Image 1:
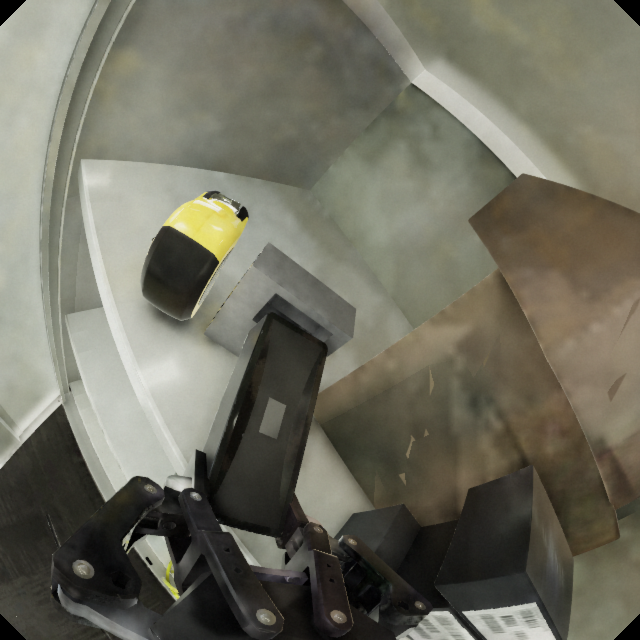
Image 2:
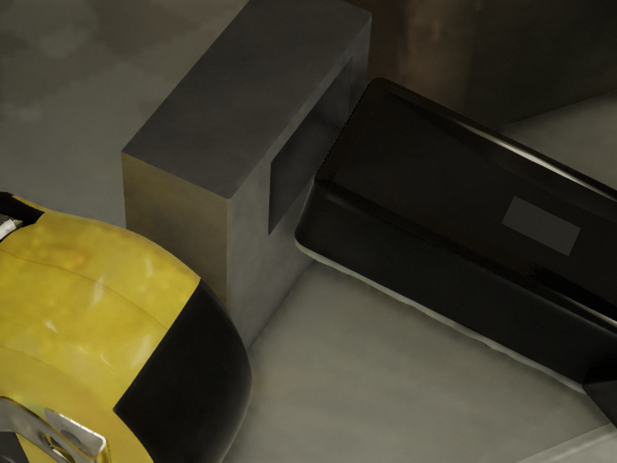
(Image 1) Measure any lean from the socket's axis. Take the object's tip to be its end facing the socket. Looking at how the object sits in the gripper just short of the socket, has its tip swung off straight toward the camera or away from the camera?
Its tip has swung 12° toward the camera.

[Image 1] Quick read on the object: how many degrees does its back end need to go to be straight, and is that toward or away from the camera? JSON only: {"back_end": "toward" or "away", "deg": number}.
{"back_end": "toward", "deg": 12}

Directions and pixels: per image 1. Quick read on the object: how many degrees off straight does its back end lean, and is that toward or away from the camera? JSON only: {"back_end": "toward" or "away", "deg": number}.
{"back_end": "away", "deg": 12}

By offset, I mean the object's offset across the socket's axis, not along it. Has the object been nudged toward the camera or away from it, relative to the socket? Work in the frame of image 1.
Away from it
